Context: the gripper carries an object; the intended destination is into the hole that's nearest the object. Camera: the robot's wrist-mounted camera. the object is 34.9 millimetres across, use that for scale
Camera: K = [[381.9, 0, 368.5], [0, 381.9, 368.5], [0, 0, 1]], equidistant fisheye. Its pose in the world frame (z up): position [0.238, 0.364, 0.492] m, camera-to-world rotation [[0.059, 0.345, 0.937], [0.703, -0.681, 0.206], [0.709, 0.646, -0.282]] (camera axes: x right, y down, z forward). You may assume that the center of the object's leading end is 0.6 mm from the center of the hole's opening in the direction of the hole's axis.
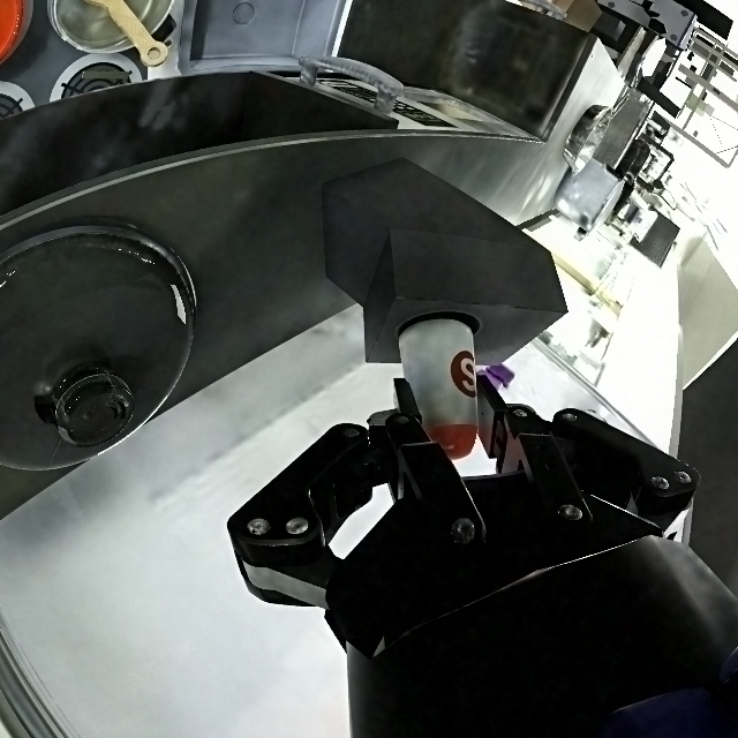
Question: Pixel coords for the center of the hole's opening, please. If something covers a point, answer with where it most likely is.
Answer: [438, 330]
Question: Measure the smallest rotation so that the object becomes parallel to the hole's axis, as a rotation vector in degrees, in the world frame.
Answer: [0, 0, 0]
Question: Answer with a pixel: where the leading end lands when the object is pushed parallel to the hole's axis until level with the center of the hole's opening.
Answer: [434, 331]
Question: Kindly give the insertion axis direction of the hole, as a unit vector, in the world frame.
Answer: [-0.02, 0.68, -0.73]
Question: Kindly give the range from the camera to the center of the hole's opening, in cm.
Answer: 18.1 cm
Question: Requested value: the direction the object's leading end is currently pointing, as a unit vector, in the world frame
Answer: [-0.03, 0.68, -0.73]
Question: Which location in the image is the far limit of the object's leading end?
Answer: [436, 345]
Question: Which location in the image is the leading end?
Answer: [435, 332]
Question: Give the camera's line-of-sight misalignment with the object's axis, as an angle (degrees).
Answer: 67 degrees
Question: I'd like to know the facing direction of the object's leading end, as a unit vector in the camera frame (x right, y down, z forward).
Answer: [-0.04, -0.95, 0.32]
